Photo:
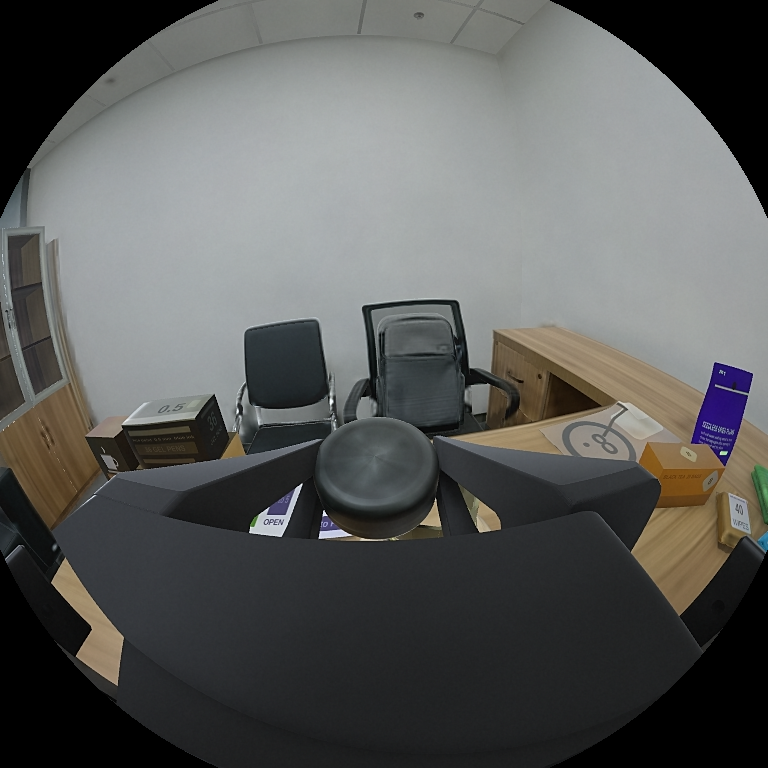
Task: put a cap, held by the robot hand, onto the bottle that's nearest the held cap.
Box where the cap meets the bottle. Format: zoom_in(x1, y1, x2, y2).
zoom_in(190, 260, 570, 640)
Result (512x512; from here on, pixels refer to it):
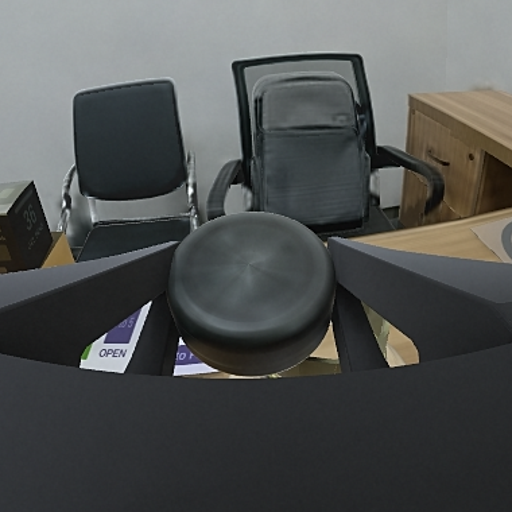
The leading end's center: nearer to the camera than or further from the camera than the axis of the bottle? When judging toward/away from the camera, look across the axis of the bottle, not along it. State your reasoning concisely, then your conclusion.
Leading end at (253, 306), bottle at (327, 313)
Gap along the axis ≈ 6.3 mm
Pushed straight on, it lands at (254, 322)
Its miss has a component of 6.3 px nearer to the camera
Scale that way ≈ 2.53 px/mm
Offset = 6.3 / 2.53 = 2.5 mm
So: nearer
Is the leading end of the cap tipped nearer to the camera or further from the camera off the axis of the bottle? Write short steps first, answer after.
If it were straight, the cap would be seen about 46° from end-on
It's seen about 33° from end-on
Its upper end leans 46 - 33 = 13° nearer to the camera, so its leading end points further from the camera
So: further
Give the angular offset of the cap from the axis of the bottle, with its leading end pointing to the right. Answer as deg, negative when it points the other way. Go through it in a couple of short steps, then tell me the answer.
Leading end at (253, 306)
10 mm back along its center line: (250, 284)
If it were straight, that would be at (250, 278)
The difference has a component of 1.4 px to the right
At about 3.99 px/mm, that's 1.4 / 3.99 = 0.4 mm
Its upper end leans asin(0.4 / 10) = 2° that way, so its leading end points to the left
So: -2
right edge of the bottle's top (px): (389, 309)
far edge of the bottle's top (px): (322, 274)
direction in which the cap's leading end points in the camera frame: [0.04, 0.81, 0.59]
